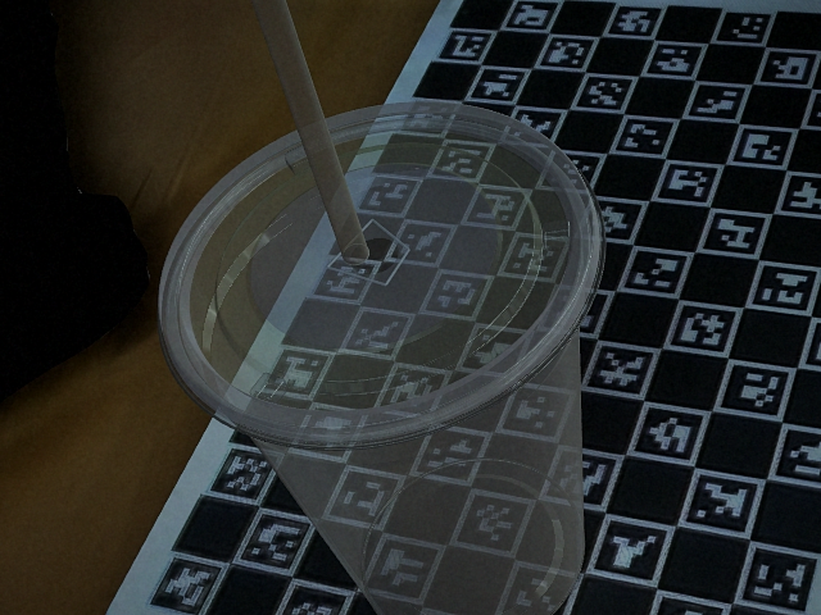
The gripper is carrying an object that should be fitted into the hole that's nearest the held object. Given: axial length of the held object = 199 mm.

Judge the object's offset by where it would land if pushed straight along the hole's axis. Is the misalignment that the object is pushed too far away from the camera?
No

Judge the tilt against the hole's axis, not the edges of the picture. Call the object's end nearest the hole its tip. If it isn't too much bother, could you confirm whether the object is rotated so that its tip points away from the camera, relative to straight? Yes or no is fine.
Yes

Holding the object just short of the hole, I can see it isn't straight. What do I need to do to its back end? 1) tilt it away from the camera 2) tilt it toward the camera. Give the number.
1

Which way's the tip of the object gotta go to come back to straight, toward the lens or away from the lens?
Toward

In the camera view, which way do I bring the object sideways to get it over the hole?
To the right

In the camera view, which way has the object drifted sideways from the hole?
To the left

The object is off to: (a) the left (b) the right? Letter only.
a
